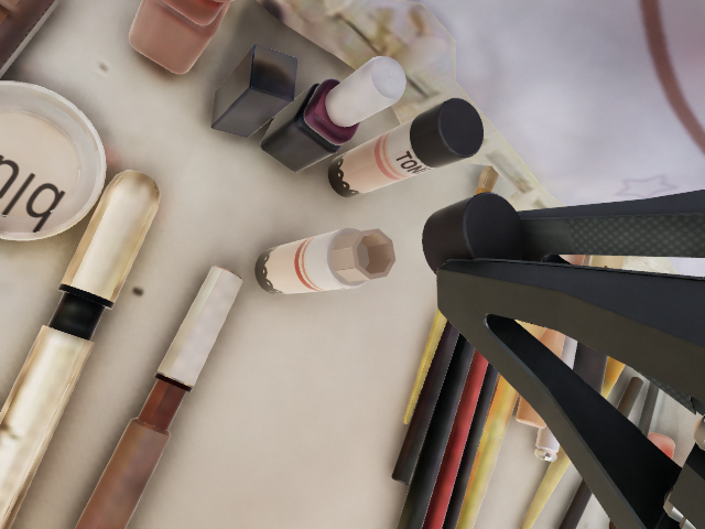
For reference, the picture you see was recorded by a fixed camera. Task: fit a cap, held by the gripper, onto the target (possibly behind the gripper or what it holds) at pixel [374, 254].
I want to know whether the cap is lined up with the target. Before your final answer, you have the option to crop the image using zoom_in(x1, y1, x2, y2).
zoom_in(310, 110, 560, 360)
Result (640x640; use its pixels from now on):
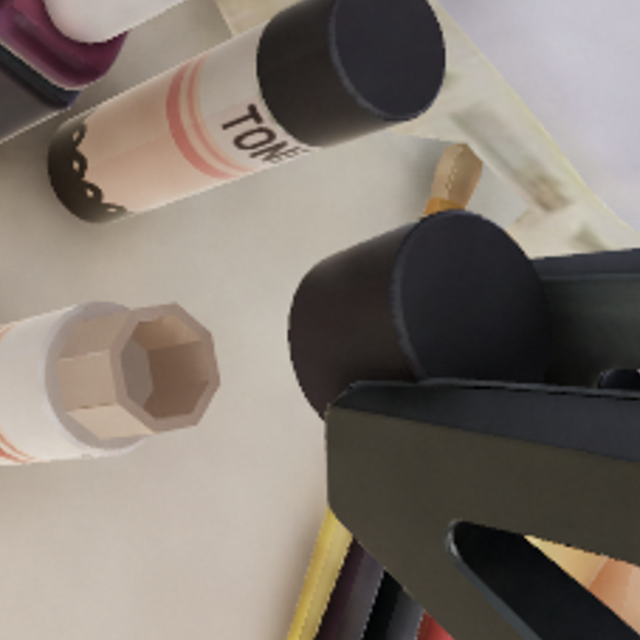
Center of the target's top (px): [166, 368]
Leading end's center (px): [363, 349]
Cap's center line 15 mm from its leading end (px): [471, 315]
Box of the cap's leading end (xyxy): [283, 253, 437, 447]
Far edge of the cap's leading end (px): [434, 336]
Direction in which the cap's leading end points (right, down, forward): [-0.50, 0.18, 0.85]
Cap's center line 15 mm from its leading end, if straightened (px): [472, 331]
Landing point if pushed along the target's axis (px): [206, 374]
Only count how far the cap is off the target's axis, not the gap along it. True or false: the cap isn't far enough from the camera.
False
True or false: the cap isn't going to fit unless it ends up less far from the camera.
True
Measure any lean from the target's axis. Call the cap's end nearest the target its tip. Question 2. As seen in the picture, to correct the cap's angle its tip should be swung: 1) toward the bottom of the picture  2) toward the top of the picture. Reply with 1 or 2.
2
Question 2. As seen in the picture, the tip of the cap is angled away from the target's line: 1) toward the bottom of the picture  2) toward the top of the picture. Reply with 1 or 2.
1
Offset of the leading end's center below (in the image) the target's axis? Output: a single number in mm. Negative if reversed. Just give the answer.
1.5
